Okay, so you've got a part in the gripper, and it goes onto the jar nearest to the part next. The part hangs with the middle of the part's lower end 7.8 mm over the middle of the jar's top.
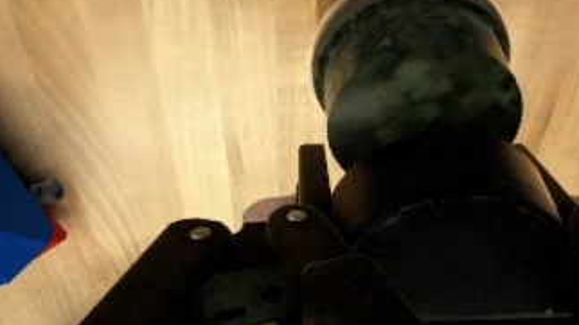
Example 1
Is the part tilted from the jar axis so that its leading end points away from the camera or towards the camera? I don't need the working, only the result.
Away
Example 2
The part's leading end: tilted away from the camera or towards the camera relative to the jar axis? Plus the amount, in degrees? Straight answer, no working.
Away, 4°
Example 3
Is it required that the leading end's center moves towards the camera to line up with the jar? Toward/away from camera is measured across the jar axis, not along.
Yes
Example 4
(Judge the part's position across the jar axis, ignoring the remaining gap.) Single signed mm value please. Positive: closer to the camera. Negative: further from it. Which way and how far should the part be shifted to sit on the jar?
20.7
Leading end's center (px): [433, 219]
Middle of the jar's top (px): [423, 127]
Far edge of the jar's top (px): [438, 192]
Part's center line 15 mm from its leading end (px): [445, 268]
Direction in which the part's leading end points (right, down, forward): [-0.01, -0.64, 0.77]
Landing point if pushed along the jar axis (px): [428, 194]
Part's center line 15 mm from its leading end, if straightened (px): [445, 272]
